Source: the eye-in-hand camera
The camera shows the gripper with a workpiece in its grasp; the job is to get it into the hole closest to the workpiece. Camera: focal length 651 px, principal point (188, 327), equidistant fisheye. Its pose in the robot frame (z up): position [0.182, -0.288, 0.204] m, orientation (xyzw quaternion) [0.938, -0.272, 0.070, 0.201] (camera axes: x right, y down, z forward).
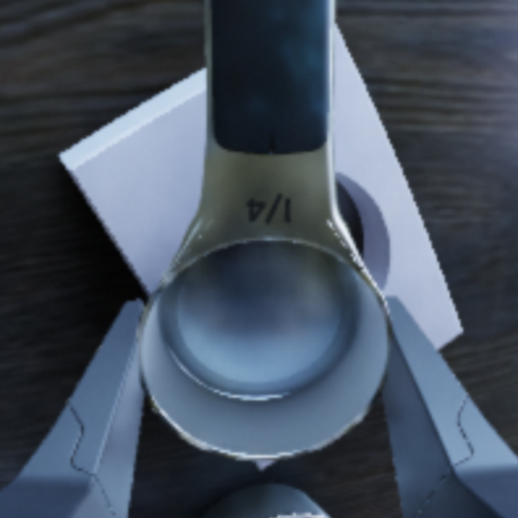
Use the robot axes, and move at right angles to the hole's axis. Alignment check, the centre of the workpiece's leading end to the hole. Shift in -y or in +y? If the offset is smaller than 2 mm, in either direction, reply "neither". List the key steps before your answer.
Move right ≈ 18.6 mm, along [0.87, -0.50, 0.00]
Move down in the image ≈ -7.0 mm, along [-0.50, -0.87, 0.00]
y: 18.6 × -0.5 + -7.0 × -0.87 = -3.2 mm
=> -y

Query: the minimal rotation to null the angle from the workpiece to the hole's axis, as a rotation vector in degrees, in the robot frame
[2, 17, 0]

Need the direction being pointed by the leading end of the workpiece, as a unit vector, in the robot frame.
[0.29, -0.04, -0.95]

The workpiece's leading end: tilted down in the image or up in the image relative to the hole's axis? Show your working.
Leading end at (259, 310)
20 mm back along its center line: (264, 347)
If it were straight, that would be at (288, 337)
The difference has a component of 8.8 px down in the image
At about 3.96 px/mm, that's 8.8 / 3.96 = 2.2 mm
Its rear end leans asin(2.2 / 20) = 6° that way, so its leading end points up in the image
=> Up

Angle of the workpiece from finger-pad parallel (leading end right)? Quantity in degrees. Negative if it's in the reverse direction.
0

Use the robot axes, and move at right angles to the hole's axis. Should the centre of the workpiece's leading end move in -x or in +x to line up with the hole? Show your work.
Move right ≈ 18.6 mm, along [0.87, -0.50, 0.00]
Move down in the image ≈ -7.0 mm, along [-0.50, -0.87, 0.00]
x: 18.6 × 0.87 + -7.0 × -0.5 = 19.7 mm
=> +x

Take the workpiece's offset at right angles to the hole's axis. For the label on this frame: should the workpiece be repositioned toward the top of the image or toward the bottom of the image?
Top

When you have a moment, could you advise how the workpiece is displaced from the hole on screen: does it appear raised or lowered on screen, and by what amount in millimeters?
Lowered, 7.0 mm

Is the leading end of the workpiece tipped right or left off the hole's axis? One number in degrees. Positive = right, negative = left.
16

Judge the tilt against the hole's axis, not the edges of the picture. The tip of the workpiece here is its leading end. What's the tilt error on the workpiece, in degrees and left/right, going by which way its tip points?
16° right

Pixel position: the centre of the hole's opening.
(304, 267)

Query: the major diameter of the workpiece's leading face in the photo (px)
204 px

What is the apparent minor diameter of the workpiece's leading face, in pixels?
184 px

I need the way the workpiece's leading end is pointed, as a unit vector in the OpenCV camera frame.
[0.04, -0.45, 0.89]

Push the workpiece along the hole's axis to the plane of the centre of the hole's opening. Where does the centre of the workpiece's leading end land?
(242, 294)

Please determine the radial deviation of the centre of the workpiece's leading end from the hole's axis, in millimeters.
19.9 mm
